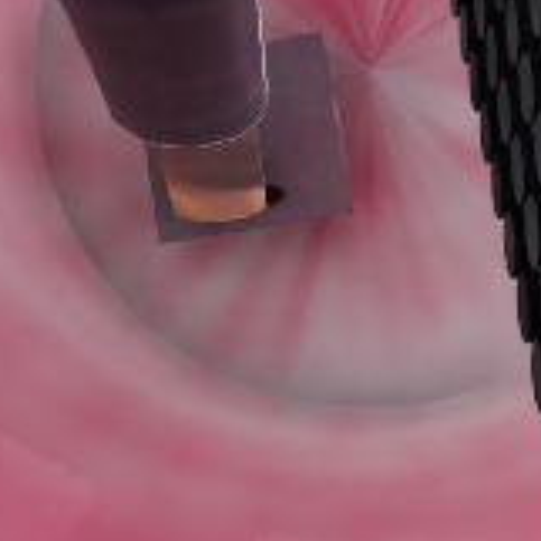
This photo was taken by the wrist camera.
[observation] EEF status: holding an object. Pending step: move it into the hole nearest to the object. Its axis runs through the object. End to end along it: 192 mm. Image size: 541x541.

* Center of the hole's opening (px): [237, 196]
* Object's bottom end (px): [222, 215]
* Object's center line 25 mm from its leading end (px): [211, 166]
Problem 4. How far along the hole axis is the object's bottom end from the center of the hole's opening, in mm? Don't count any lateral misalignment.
Hard to tell when looking along the axis: roughly 0 to 15 mm. A look from the side would help.
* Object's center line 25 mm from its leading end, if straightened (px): [205, 216]
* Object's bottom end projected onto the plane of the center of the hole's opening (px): [228, 214]
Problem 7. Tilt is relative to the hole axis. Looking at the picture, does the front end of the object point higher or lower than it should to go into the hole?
lower
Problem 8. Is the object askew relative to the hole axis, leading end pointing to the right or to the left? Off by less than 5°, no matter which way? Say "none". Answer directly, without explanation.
none
